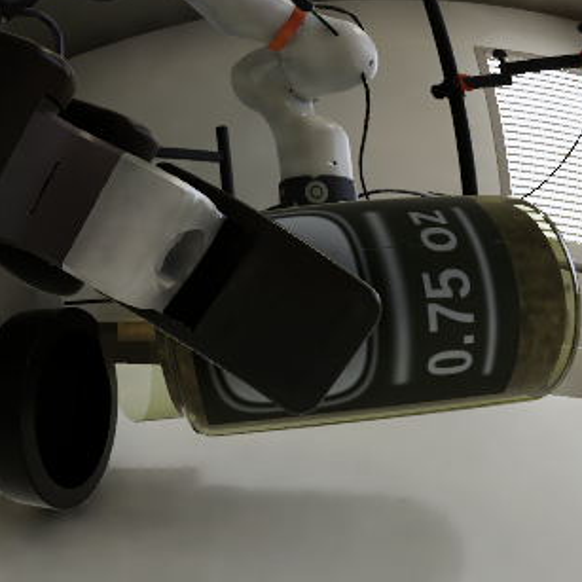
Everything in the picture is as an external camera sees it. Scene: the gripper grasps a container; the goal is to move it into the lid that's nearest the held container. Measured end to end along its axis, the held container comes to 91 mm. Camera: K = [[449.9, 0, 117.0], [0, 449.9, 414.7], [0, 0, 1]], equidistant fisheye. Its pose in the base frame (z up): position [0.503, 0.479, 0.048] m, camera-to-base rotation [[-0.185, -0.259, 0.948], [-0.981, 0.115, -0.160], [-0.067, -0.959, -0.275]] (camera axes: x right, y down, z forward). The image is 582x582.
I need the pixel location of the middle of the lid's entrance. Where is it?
[78, 409]

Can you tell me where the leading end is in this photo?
[128, 341]

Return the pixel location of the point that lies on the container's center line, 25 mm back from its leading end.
[246, 324]

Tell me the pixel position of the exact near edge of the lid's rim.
[34, 414]

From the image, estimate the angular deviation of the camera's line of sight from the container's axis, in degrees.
73.4

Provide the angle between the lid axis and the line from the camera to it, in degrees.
62.1

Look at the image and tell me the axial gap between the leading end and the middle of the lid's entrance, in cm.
1.04

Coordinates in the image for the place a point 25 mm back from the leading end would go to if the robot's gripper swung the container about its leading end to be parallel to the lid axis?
[246, 342]

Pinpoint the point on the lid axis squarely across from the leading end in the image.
[122, 411]

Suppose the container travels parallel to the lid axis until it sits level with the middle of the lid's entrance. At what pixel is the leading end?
[84, 342]

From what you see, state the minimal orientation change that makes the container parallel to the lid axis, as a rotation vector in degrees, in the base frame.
[6, -4, -6]

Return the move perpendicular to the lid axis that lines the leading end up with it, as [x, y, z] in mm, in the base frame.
[-4.4, 3.0, -14.0]

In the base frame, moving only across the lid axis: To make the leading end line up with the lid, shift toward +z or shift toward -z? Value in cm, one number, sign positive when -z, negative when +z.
1.40

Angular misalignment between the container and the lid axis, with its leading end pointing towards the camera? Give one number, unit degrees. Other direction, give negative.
4.3

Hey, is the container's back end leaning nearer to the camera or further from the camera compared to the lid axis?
further

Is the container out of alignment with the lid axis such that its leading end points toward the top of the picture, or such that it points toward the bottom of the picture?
down

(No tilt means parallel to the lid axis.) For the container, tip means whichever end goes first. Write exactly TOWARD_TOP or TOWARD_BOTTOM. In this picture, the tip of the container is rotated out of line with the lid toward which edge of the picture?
TOWARD_BOTTOM

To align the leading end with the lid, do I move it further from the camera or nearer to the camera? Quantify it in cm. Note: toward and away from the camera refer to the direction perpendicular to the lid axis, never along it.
0.23 cm nearer

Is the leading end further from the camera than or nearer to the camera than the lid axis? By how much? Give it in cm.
0.23 cm further

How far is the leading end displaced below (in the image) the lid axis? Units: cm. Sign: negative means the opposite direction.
-1.48

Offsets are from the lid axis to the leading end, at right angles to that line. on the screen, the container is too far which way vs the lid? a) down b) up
b
